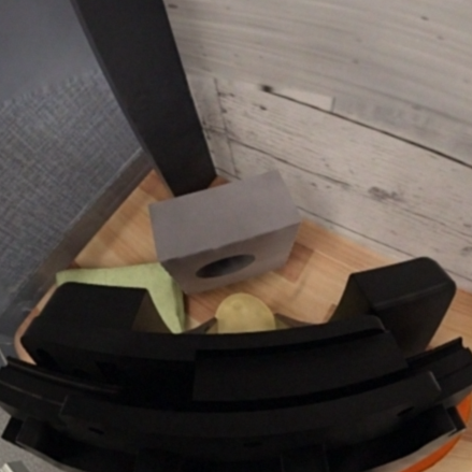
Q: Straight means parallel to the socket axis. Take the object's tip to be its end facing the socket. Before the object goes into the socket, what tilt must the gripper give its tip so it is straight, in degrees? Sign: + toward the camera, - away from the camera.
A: -6°
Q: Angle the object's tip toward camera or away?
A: away
